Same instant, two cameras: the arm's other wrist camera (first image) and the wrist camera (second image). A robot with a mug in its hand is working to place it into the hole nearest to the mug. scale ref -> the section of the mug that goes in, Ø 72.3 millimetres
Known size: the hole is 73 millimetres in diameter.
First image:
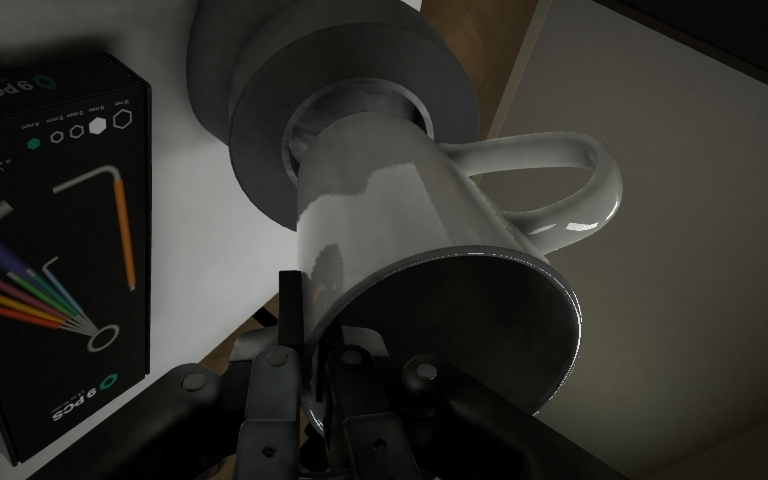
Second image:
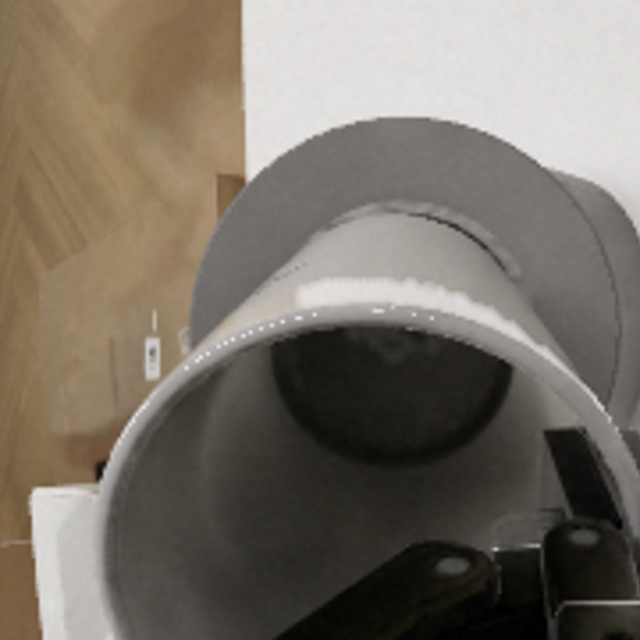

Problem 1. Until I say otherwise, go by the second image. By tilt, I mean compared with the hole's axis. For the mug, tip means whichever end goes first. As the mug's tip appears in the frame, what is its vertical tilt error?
Tip tilted up
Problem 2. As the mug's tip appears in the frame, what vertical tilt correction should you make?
Tip tilted down
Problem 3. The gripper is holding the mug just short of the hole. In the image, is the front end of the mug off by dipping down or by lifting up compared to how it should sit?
up
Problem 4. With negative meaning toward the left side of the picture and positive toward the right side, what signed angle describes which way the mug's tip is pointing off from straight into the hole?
-2°
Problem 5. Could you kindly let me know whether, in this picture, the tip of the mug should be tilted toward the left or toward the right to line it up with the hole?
The tip should be tilted toward the right.
